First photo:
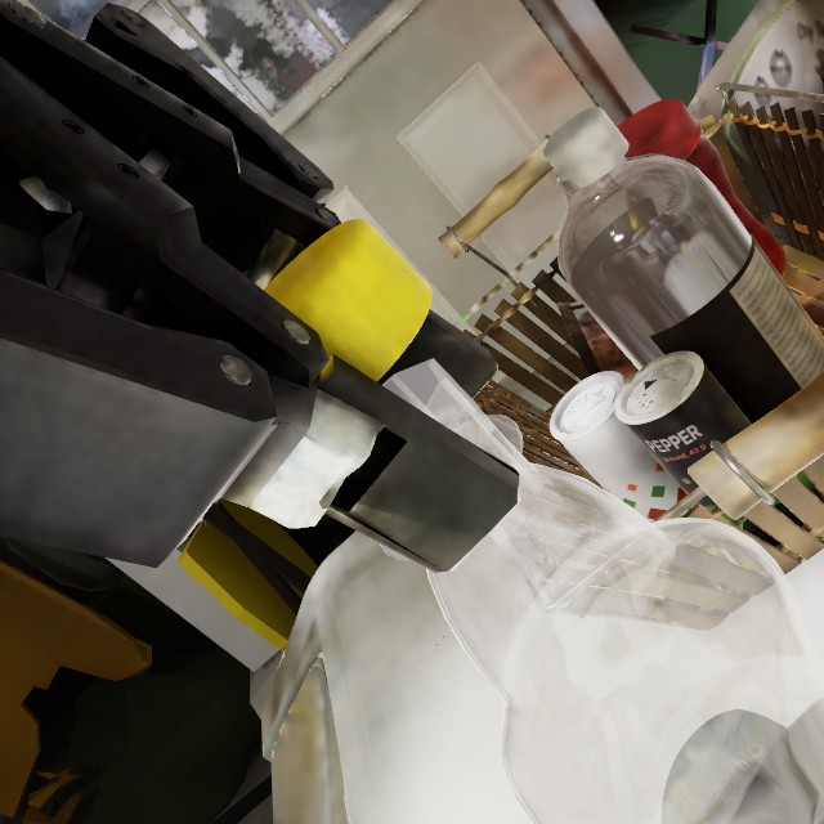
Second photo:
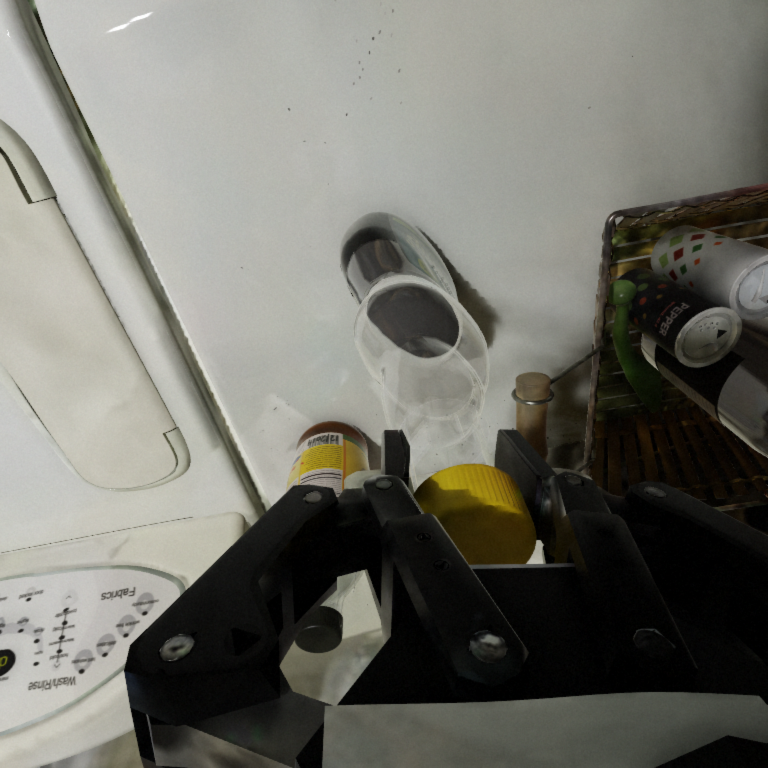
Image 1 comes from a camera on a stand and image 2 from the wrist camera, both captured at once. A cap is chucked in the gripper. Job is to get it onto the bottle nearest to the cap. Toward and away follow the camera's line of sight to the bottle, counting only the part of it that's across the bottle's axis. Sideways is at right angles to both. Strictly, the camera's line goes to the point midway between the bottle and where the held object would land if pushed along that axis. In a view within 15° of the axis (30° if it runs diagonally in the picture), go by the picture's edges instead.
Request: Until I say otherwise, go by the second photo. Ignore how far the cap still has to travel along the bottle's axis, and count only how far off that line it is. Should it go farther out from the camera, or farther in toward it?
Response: Farther in toward the camera, 4.5 mm.

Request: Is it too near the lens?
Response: No

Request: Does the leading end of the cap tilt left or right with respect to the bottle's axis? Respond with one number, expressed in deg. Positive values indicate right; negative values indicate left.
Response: 0
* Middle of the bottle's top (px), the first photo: (381, 419)
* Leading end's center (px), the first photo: (356, 356)
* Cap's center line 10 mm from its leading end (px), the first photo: (315, 316)
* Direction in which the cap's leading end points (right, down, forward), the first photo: [0.66, 0.65, 0.37]
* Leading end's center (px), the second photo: (464, 507)
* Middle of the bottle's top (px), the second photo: (452, 472)
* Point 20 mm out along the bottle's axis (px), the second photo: (465, 519)
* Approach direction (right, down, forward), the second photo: [-0.05, -0.51, 0.86]
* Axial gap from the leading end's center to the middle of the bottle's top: 0.0112 m
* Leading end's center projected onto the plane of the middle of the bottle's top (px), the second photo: (457, 482)
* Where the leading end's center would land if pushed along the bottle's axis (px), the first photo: (399, 400)

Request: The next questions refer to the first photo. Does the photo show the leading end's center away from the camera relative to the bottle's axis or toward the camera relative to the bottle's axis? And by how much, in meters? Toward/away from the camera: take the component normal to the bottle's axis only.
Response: 0.0005 m away
